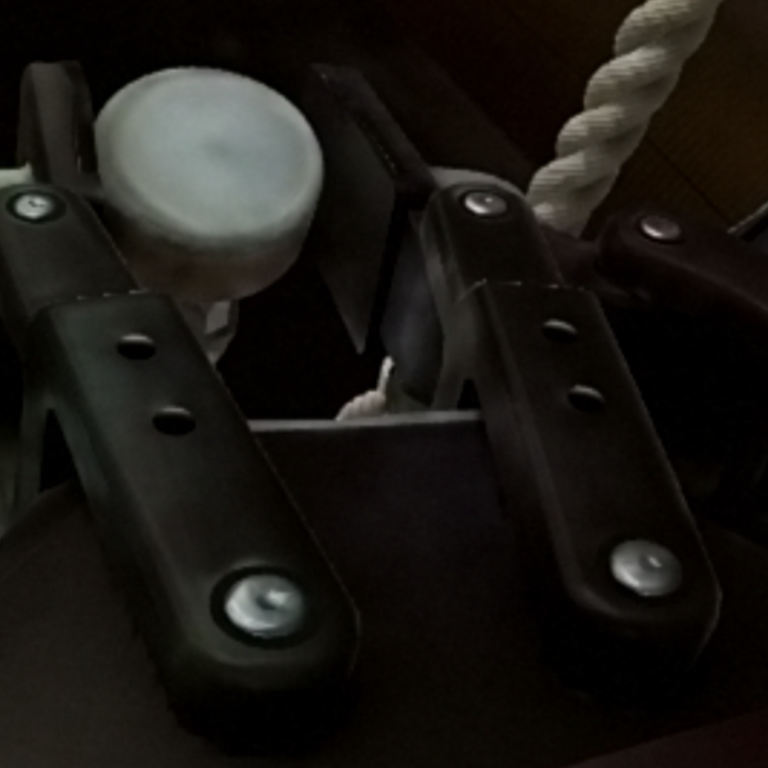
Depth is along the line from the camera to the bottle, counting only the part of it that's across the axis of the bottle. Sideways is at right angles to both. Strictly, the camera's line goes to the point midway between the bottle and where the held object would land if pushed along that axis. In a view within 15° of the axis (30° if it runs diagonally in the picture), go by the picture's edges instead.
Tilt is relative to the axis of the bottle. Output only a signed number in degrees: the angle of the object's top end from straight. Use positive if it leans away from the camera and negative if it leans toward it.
-12

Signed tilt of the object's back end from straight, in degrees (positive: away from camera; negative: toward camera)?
-12°

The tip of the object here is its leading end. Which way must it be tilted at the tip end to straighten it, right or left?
left

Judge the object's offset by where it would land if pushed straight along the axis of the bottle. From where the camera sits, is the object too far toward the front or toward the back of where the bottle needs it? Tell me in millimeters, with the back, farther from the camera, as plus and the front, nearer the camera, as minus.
+5 mm
